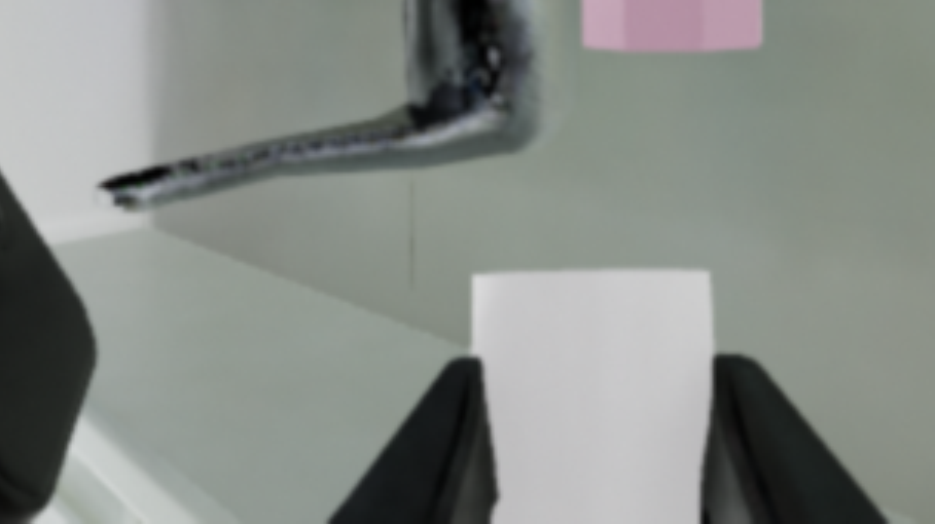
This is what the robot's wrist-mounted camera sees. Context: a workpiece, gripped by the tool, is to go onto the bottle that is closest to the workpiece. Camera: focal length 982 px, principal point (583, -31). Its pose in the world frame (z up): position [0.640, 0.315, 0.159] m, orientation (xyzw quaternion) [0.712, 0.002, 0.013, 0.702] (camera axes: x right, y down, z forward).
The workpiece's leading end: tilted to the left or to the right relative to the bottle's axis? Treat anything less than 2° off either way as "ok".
ok
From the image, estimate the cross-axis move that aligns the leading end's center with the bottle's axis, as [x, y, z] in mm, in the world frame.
[8.7, 0.0, 0.0]
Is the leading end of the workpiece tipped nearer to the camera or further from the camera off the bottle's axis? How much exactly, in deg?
18° further
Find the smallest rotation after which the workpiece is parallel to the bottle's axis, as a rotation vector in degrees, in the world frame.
[18, 0, 0]
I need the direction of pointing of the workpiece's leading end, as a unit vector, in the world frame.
[0.01, -0.31, -0.95]
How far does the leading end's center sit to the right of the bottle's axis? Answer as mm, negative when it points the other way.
-8.7
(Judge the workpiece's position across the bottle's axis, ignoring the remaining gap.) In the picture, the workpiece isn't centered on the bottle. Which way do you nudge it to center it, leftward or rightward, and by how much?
Rightward, 8.7 mm
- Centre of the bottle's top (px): (674, 45)
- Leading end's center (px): (591, 274)
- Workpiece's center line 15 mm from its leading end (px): (594, 438)
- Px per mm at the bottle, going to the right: 9.9
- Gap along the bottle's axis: 22.9 mm
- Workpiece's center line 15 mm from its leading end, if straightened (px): (593, 424)
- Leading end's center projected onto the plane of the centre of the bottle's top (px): (587, 46)
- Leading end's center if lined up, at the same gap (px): (678, 272)
